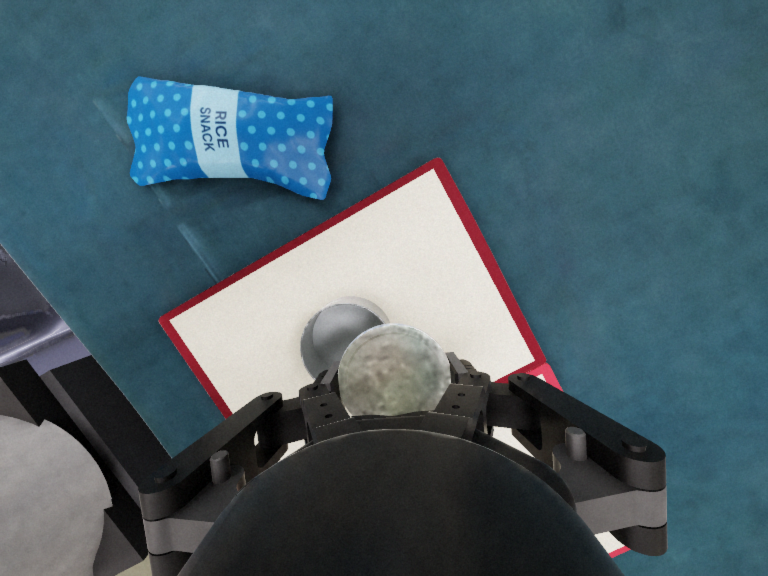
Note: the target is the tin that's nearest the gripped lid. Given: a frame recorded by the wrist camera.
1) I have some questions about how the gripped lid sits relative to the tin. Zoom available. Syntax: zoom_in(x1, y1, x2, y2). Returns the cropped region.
zoom_in(250, 160, 570, 480)
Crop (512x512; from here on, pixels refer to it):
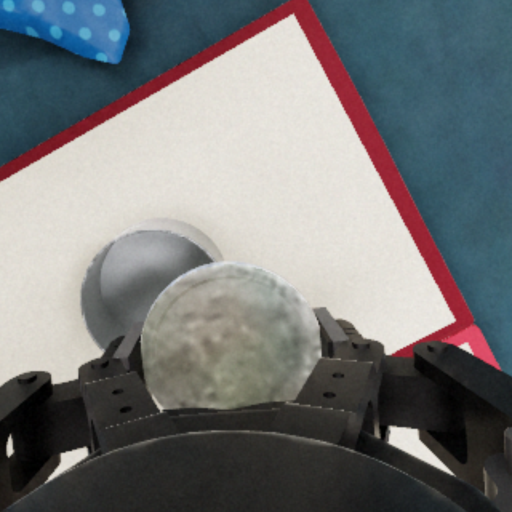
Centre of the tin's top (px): (154, 302)
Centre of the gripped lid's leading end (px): (231, 349)
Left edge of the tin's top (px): (79, 290)
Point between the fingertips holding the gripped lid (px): (231, 342)
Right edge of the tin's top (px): (229, 315)
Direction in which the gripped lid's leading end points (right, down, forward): [0.02, -0.11, 0.99]
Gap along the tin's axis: 27.2 mm
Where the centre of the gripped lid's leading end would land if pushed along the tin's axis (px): (229, 317)

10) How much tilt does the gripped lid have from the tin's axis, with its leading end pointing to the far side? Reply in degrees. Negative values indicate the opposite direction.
2

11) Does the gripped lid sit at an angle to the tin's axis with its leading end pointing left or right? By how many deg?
1 degree right
